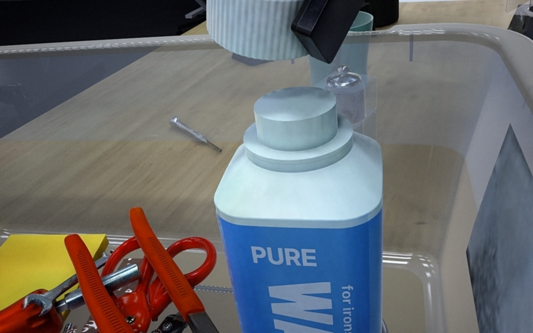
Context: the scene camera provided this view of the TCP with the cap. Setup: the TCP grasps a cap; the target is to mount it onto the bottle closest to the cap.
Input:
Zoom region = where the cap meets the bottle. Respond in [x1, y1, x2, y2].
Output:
[160, 0, 400, 240]
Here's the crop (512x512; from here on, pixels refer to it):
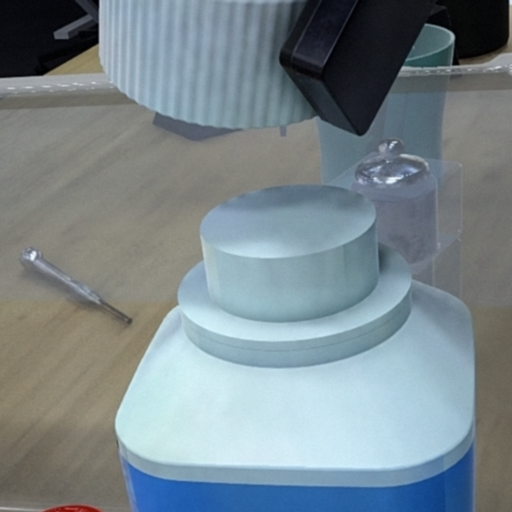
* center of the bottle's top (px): [287, 218]
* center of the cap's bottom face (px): [228, 59]
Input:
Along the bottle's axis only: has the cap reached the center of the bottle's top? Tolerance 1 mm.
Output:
no
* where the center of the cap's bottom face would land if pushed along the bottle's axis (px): [244, 193]
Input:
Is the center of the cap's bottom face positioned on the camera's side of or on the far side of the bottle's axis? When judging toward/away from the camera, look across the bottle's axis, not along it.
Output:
far side
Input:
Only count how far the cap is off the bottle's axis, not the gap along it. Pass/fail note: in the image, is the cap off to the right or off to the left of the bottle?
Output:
Off to the left
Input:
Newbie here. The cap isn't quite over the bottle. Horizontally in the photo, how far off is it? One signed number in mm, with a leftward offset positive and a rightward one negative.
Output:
+6 mm
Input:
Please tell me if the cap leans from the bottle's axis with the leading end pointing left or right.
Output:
left
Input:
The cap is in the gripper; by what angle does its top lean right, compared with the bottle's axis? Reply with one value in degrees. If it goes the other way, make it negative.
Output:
+11
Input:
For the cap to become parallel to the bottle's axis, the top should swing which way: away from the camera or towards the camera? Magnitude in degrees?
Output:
away, 14°
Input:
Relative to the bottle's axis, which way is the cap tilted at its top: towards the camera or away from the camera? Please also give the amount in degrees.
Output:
towards, 14°
